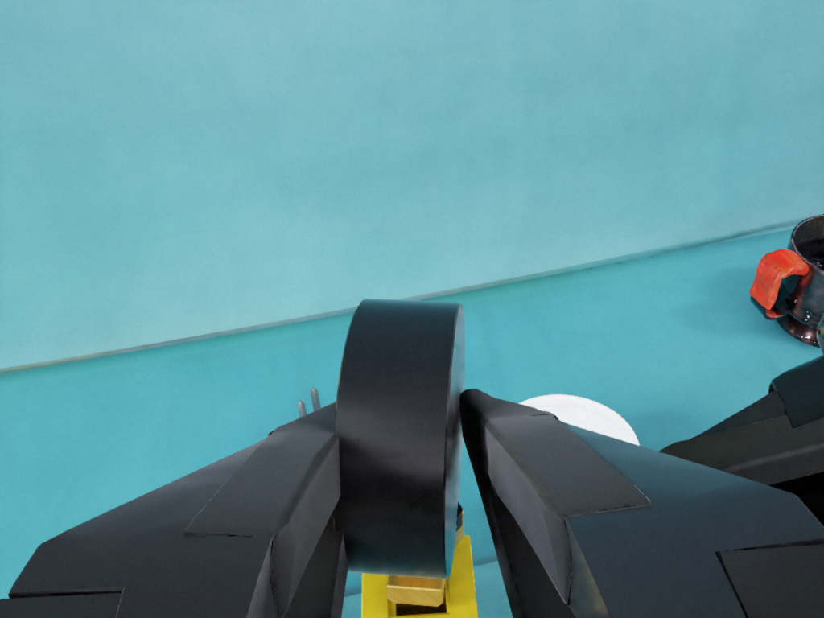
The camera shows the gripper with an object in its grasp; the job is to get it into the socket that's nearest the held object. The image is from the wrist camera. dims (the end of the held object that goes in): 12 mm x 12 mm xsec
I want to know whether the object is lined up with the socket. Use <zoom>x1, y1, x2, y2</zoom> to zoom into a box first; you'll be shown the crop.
<zoom>310, 428, 500, 618</zoom>
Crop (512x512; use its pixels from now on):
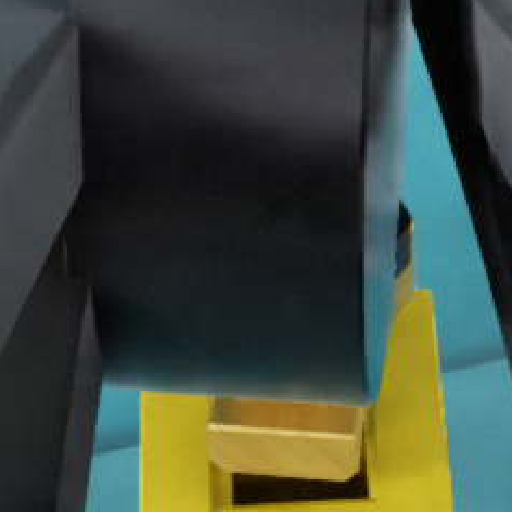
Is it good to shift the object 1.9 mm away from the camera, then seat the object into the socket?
No. Twist the object 8 degrees counterclockwise, as seen from its top. Then make that move, and guide it straight in.
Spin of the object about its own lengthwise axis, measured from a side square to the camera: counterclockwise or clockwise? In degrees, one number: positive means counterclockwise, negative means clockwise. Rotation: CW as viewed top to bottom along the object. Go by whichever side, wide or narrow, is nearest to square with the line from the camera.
-10
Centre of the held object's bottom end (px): [293, 422]
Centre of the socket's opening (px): [292, 428]
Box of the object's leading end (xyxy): [219, 360, 364, 488]
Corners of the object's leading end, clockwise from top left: [236, 360], [364, 369], [353, 488], [219, 477]
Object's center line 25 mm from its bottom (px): [280, 242]
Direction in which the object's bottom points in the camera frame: [0.05, 0.76, 0.65]
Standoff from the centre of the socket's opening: 4.2 mm
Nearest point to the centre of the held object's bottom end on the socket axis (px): [289, 402]
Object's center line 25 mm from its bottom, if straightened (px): [278, 250]
